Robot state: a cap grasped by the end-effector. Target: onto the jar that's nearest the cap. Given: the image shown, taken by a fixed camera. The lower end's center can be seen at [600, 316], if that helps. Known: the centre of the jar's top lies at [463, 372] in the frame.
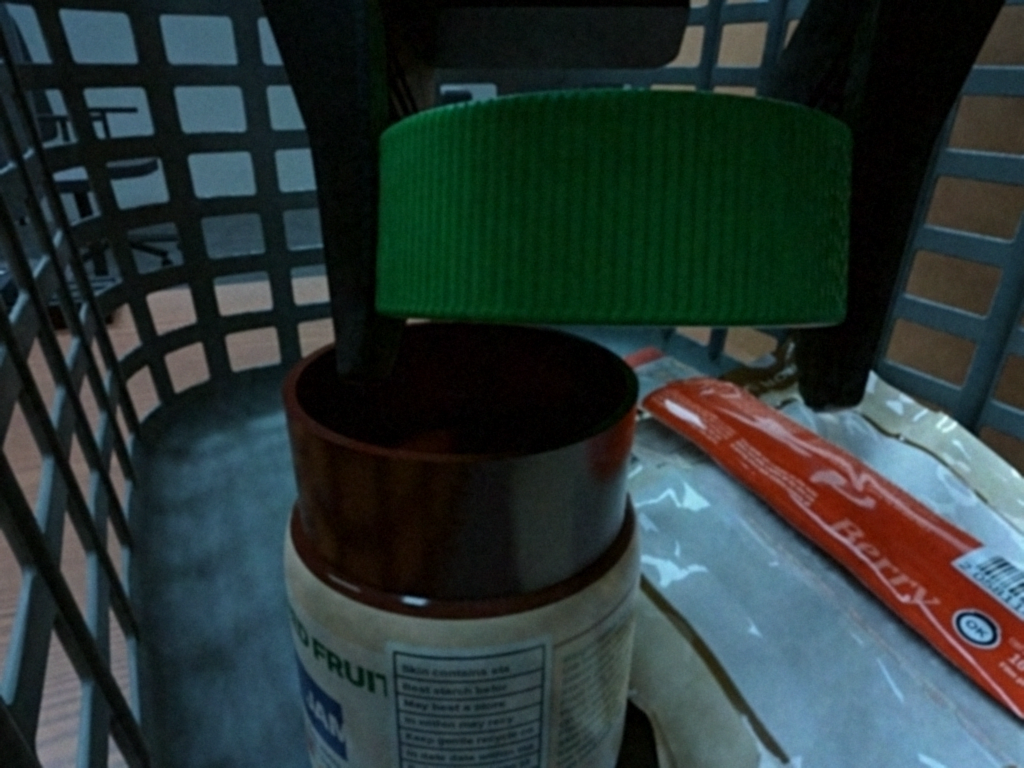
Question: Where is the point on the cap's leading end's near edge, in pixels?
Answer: [632, 327]
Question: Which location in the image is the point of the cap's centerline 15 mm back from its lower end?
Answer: [603, 215]
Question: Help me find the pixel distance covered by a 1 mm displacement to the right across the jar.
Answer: 6.0
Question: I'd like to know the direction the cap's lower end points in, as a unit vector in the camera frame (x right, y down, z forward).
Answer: [-0.01, 0.99, 0.13]
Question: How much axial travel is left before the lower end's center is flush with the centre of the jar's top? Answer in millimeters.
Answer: 12.3 mm
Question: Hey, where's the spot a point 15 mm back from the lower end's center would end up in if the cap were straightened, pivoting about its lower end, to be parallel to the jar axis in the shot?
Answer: [607, 217]
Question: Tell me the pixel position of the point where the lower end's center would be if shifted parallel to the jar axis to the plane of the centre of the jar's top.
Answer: [596, 389]
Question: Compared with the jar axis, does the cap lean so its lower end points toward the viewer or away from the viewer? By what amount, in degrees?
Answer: 17 degrees toward
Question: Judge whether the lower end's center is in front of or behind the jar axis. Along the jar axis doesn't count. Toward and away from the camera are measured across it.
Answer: in front
